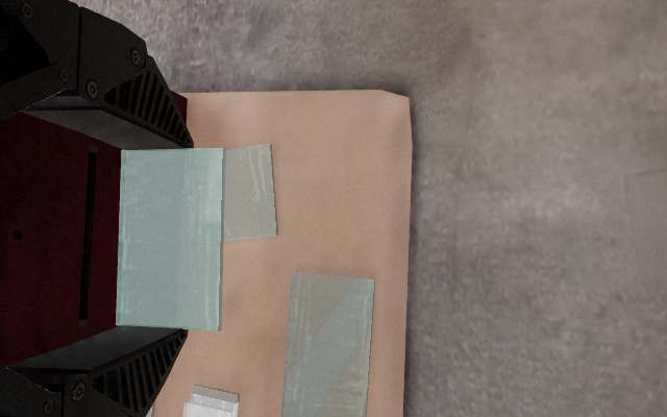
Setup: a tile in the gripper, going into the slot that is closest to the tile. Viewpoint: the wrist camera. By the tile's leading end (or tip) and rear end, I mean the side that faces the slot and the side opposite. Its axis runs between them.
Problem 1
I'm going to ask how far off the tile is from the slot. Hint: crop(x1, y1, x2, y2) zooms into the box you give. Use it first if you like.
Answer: crop(0, 90, 310, 400)
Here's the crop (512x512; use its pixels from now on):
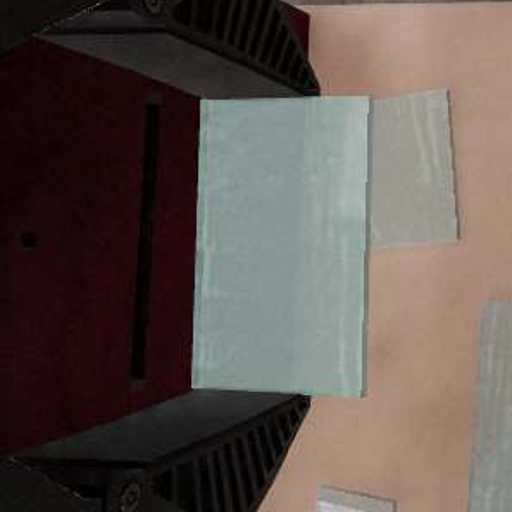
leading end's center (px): [200, 242]
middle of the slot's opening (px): [145, 240]
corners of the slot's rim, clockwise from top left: [147, 101], [161, 104], [144, 378], [130, 381]
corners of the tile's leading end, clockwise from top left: [200, 99], [208, 100], [199, 386], [191, 388]
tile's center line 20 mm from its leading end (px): [273, 244]
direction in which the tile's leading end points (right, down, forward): [-0.98, -0.01, 0.19]
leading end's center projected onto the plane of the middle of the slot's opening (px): [128, 239]
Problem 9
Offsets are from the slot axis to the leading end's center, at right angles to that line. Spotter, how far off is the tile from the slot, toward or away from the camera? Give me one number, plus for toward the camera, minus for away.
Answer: +5.6 mm
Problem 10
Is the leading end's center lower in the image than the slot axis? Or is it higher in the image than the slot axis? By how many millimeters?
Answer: 0.1 mm higher
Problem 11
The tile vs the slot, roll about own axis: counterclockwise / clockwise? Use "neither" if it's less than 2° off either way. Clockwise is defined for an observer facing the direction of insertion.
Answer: neither
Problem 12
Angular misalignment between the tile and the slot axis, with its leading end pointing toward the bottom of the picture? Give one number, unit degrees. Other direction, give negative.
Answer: 1
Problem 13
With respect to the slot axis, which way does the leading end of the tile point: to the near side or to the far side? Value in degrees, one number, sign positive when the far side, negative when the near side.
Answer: -6
